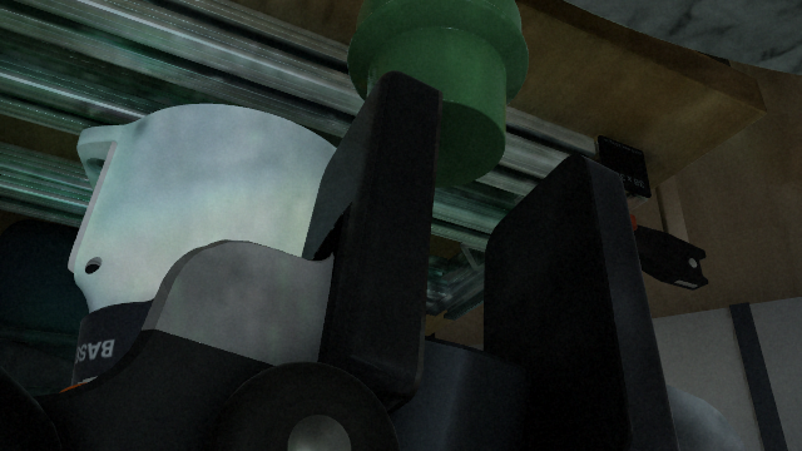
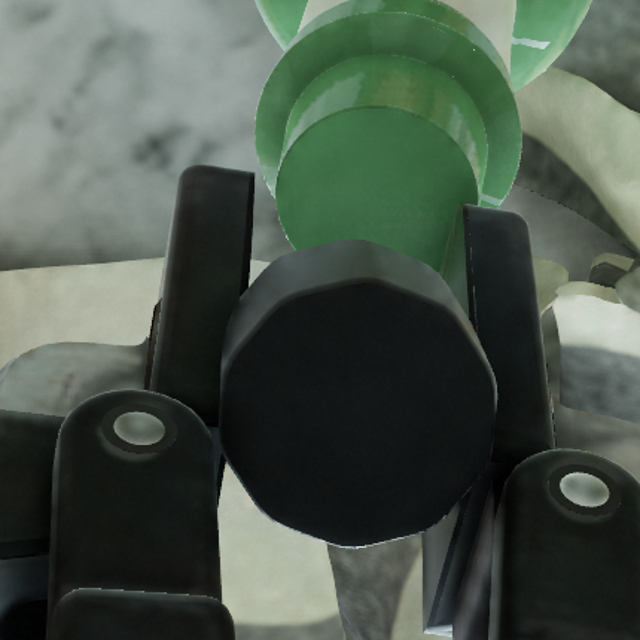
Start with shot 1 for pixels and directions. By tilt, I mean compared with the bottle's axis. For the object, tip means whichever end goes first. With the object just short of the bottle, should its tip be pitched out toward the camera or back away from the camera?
Back away from the camera

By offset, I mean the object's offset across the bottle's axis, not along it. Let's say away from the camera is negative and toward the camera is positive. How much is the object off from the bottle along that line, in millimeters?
+1.6 mm

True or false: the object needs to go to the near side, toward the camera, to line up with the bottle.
False

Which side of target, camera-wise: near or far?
Near.

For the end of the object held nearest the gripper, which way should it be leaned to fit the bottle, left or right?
right
